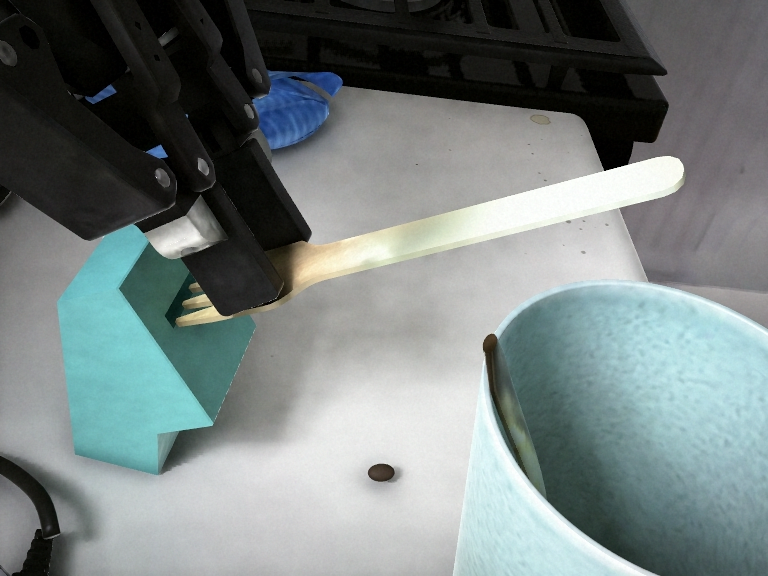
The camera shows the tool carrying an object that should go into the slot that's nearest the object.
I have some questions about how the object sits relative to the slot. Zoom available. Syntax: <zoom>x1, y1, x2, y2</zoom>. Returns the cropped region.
<zoom>100, 120, 540, 560</zoom>
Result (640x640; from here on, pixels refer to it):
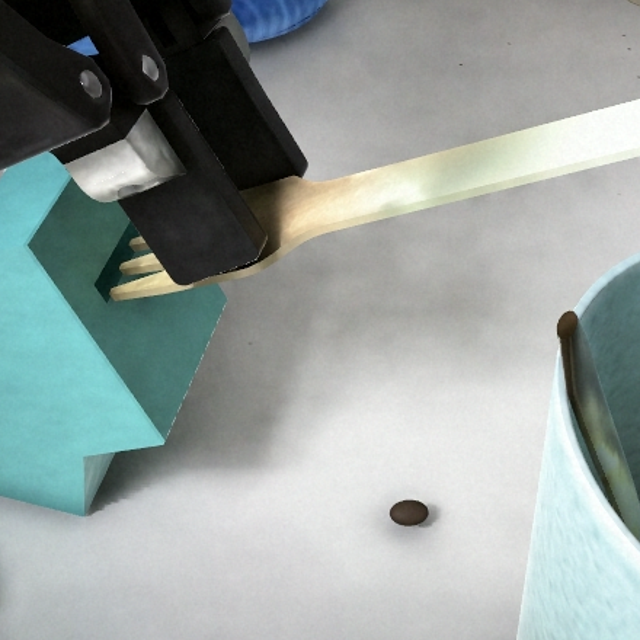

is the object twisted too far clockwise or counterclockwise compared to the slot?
counterclockwise

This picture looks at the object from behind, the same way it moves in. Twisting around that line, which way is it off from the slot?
Counterclockwise.

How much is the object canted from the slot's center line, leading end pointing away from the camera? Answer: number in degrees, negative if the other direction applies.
1

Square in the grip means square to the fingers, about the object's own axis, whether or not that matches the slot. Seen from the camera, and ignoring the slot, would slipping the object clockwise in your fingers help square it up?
Yes

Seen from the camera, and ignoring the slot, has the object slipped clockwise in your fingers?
No

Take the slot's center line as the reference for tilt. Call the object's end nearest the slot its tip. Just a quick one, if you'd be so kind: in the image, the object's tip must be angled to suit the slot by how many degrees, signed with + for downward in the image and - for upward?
-2°
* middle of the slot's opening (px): (126,248)
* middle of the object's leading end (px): (127,257)
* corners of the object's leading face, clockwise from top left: (140,215), (145,222), (113,301), (108,295)
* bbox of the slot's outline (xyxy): [93, 196, 155, 303]
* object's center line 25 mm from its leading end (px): (220,233)
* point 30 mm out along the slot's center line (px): (240,223)
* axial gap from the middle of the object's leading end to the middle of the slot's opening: 0 mm
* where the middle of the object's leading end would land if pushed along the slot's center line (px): (126,257)
